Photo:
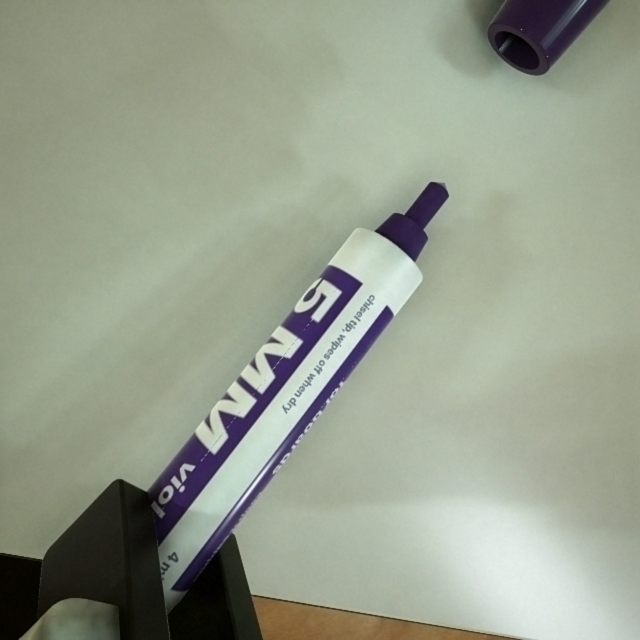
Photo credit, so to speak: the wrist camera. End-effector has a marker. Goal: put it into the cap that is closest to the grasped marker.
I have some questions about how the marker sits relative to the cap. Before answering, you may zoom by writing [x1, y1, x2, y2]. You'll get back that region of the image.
[250, 0, 640, 390]
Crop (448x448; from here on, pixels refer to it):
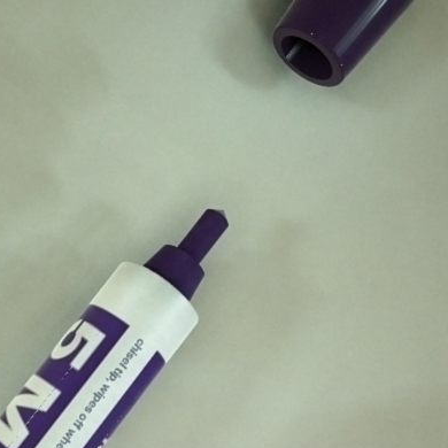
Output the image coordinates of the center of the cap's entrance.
(306, 58)
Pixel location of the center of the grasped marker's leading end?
(223, 210)
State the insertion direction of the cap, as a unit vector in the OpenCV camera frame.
[0.60, -0.79, -0.11]
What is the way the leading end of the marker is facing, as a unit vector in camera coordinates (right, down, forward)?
[0.61, -0.78, 0.11]
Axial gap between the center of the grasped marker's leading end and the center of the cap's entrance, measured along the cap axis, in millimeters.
31 mm
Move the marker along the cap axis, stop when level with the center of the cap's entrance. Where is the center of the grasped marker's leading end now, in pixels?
(337, 62)
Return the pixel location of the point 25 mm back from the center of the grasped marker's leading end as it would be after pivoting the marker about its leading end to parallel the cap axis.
(137, 321)
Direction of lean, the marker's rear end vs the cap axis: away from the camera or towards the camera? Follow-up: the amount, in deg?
13° towards
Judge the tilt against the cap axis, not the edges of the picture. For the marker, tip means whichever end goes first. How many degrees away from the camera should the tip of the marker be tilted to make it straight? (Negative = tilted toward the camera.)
-13°
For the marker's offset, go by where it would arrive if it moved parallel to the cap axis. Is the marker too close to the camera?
Yes.
